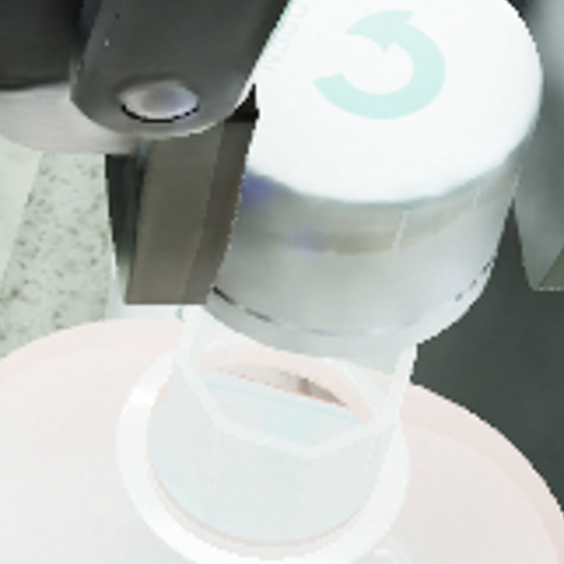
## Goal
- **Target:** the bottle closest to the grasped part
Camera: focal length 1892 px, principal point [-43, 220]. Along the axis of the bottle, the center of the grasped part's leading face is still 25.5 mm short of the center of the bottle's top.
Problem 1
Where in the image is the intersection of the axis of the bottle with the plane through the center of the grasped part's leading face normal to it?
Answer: [331, 207]
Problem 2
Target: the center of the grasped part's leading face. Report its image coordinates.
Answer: [324, 220]
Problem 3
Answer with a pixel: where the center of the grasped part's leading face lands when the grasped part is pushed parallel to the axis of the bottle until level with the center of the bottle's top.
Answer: [290, 364]
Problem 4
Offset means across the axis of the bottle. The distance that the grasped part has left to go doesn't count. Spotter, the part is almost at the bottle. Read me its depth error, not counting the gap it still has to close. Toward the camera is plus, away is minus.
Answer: +1.6 mm
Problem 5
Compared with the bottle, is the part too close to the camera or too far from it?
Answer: Too close
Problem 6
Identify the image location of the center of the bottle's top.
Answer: [296, 352]
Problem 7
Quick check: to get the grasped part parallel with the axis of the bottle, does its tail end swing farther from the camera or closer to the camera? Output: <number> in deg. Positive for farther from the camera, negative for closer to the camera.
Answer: 1
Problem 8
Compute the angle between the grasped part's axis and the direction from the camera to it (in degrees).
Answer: 36°
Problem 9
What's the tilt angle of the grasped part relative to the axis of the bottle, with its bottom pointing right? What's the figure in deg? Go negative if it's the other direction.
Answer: 1
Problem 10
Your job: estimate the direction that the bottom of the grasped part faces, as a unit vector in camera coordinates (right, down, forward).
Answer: [0.04, 0.58, 0.82]
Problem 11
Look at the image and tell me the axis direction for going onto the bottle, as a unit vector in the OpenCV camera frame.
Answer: [0.02, 0.58, 0.81]
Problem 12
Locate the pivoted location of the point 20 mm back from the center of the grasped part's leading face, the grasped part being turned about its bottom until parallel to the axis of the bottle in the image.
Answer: [357, 81]
